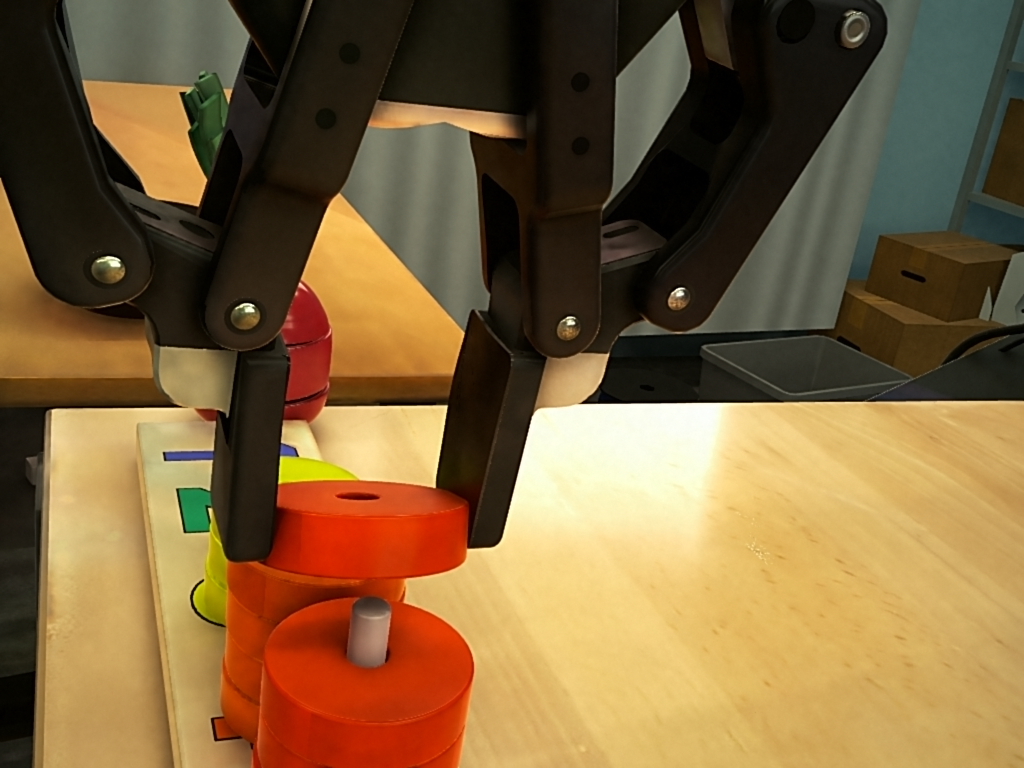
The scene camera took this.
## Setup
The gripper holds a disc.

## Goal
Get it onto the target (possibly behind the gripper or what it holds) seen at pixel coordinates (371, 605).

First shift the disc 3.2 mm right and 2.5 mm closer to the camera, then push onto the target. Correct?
Not yet. Swing the disc's back end 4° right and 19° closer to the camera, pivoting on its bottom. Then make that move, and push it straight on.
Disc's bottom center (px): (358, 555)
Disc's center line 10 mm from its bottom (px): (361, 497)
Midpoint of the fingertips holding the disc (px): (354, 532)
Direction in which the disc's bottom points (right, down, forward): [-0.06, 1.00, 0.06]
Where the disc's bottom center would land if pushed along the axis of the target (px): (354, 596)
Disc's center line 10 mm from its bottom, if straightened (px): (364, 503)
